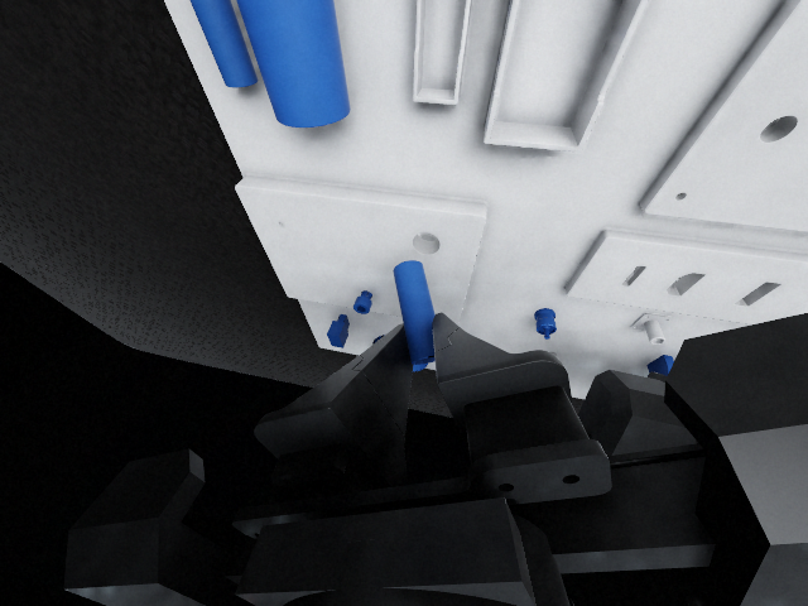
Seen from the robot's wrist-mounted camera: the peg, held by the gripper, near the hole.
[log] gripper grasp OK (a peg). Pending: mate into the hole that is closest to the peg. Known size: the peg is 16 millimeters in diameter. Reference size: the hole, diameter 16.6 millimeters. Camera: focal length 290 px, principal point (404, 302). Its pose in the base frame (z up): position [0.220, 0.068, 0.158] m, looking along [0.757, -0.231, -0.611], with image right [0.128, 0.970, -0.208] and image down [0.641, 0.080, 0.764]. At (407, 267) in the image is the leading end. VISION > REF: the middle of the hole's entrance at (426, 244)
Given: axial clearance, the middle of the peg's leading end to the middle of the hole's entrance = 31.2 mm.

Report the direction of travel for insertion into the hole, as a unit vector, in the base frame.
[0.00, 0.00, -1.00]

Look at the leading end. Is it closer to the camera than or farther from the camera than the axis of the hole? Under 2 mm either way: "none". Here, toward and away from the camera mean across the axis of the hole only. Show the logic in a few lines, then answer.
Leading end at (407, 267), hole at (426, 244)
Gap along the axis ≈ 31.2 mm
Pushed straight in, it lands at (418, 231)
Its miss has a component of 10.6 px closer to the camera
Scale that way ≈ 1.33 px/mm
Offset = 10.6 / 1.33 = 8.0 mm
So: Closer

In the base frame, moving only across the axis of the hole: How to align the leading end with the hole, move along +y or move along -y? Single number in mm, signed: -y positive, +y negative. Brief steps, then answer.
Move right ≈ 6.4 mm, along [0.29, 0.96, 0.00]
Move farther from the camera ≈ 8.0 mm, along [0.96, -0.29, 0.00]
y: 6.4 × 0.96 + 8.0 × -0.29 = 3.8 mm
So: -3.8

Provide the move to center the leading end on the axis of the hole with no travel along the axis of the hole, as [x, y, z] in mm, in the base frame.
[9.5, 3.8, 0.0]

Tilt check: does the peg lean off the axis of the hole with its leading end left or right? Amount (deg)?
Left, 25 degrees

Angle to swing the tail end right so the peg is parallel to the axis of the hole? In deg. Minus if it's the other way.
-25

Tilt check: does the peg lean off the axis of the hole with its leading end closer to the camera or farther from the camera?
Closer

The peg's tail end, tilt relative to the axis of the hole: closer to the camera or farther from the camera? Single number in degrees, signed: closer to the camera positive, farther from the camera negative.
-14
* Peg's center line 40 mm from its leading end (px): (424, 341)
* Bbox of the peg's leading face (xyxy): [392, 259, 422, 275]
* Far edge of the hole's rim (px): (423, 254)
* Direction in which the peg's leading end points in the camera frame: [-0.19, -0.91, 0.36]
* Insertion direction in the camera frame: [0.21, -0.76, 0.61]
